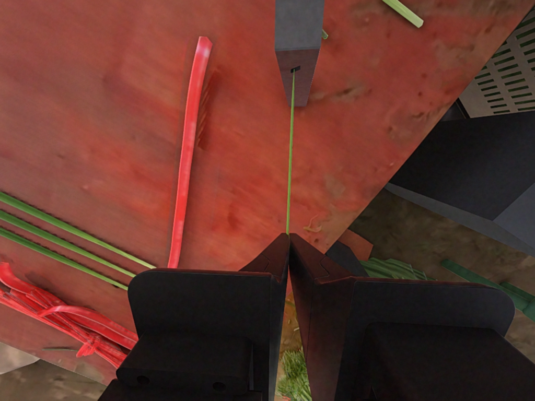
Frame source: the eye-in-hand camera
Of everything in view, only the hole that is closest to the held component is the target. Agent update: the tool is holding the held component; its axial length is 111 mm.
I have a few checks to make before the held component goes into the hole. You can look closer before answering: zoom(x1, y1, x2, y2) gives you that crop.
zoom(250, 30, 350, 130)
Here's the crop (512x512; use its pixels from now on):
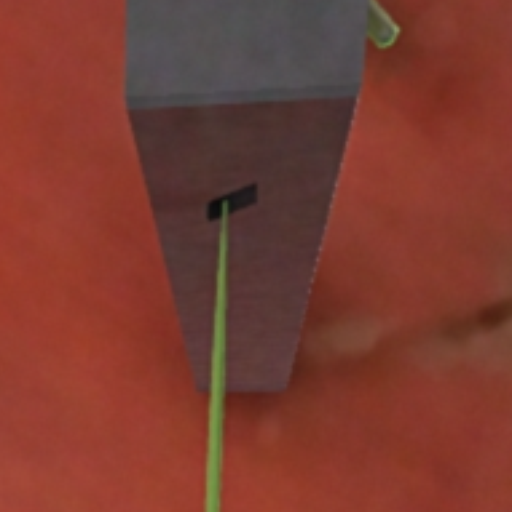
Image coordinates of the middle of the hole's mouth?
[230, 203]
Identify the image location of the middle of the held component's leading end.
[225, 199]
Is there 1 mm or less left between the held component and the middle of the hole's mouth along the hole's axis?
yes
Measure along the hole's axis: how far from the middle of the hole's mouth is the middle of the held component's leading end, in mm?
0 mm
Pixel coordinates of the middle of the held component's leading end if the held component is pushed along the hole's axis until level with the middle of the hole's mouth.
[225, 194]
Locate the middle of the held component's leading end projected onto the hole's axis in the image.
[230, 209]
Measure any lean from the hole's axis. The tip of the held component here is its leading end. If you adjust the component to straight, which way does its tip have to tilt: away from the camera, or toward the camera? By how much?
Toward the camera, 4 degrees
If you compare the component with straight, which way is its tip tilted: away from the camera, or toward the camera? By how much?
Away from the camera, 4 degrees
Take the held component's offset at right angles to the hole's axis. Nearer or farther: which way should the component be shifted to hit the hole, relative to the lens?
Farther
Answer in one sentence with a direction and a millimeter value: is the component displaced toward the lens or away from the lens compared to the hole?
It is displaced 2 mm toward the lens.
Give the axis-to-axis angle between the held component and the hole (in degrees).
4
